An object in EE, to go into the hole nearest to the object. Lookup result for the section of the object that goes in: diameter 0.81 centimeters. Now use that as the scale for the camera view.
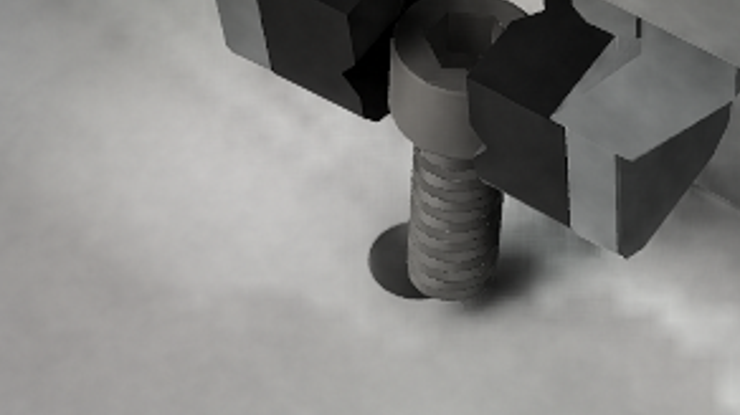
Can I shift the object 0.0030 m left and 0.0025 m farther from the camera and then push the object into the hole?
Not yet. Tilt the object's top 3° left and 5° closer to the camera, pivoting on its bottom. Then make that move, and slide it straight in.
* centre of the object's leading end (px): [451, 268]
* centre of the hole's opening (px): [419, 258]
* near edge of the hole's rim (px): [419, 298]
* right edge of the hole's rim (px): [468, 258]
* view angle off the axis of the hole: 38°
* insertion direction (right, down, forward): [-0.08, 0.61, 0.79]
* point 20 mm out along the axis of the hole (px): [417, 117]
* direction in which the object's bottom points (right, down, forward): [-0.12, 0.67, 0.73]
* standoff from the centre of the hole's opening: 0.0019 m
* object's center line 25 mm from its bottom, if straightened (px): [452, 87]
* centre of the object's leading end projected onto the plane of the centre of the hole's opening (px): [451, 280]
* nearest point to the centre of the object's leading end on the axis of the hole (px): [419, 246]
